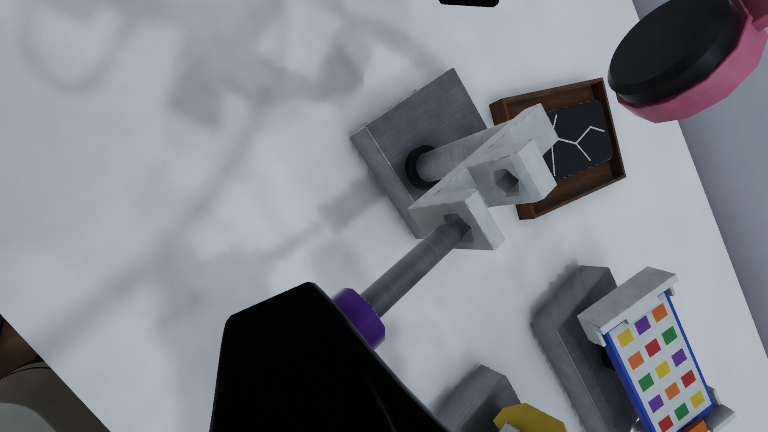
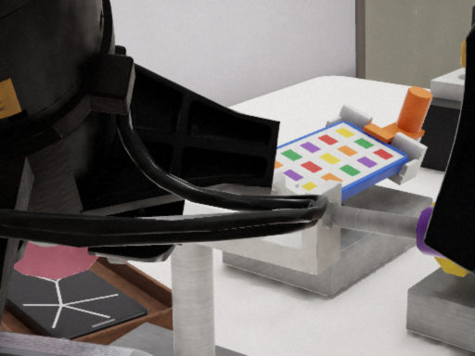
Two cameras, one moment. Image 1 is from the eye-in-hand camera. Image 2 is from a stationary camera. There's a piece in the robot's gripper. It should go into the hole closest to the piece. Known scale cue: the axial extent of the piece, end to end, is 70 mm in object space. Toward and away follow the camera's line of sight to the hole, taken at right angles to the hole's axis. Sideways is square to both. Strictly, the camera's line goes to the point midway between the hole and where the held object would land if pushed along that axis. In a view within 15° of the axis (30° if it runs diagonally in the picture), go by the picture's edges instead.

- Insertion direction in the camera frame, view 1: [0.71, -0.59, 0.39]
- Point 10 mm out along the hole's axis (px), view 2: [353, 219]
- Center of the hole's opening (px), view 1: [457, 227]
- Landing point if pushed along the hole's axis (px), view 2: [329, 214]

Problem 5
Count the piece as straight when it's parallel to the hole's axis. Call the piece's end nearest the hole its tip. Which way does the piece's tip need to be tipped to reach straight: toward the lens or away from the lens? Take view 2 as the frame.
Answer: Toward the lens, by 5°.

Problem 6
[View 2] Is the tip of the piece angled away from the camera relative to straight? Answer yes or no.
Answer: yes
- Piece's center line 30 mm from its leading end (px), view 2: [405, 226]
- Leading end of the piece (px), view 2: [333, 215]
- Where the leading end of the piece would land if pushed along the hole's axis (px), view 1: [457, 226]
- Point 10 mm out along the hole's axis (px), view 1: [436, 247]
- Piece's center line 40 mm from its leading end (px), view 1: [357, 317]

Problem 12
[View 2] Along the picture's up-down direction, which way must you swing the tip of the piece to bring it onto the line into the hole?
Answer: Upward
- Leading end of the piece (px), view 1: [453, 230]
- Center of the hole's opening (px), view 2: [329, 213]

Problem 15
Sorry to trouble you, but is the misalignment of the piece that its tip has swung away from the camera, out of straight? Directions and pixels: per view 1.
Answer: Yes

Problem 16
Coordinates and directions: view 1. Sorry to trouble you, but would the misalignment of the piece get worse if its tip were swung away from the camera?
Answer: Yes
